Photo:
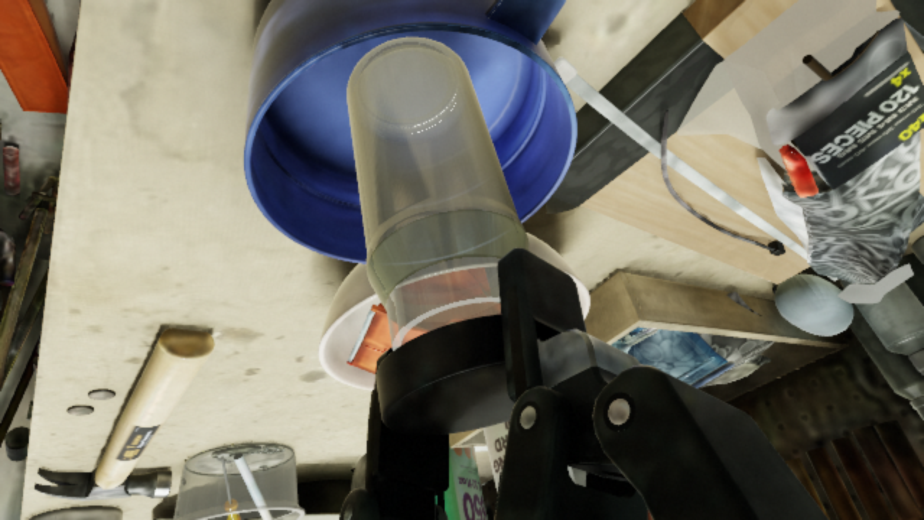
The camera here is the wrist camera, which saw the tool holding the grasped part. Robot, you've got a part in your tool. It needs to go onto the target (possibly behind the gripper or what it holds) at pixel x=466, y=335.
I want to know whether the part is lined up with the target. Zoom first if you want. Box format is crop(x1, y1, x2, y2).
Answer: crop(310, 200, 600, 490)
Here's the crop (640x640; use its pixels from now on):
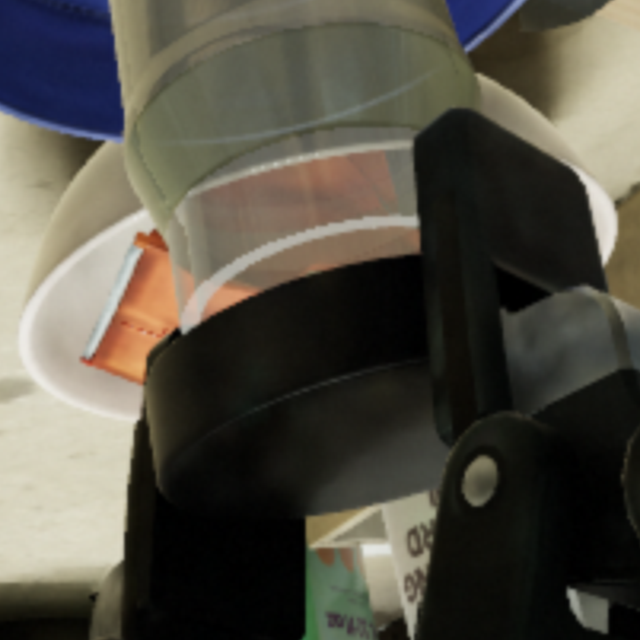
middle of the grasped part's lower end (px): (357, 354)
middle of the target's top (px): (344, 301)
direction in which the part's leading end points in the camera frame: [-0.21, -0.82, 0.52]
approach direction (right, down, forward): [-0.21, -0.82, 0.54]
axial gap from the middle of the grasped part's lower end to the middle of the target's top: 8 mm
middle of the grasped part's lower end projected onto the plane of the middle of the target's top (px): (343, 295)
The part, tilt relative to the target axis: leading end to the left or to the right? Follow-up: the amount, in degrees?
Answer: left, 0.4°
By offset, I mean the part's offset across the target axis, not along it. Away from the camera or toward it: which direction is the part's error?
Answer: Toward the camera.
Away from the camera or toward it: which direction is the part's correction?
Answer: Away from the camera.
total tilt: 1.0°
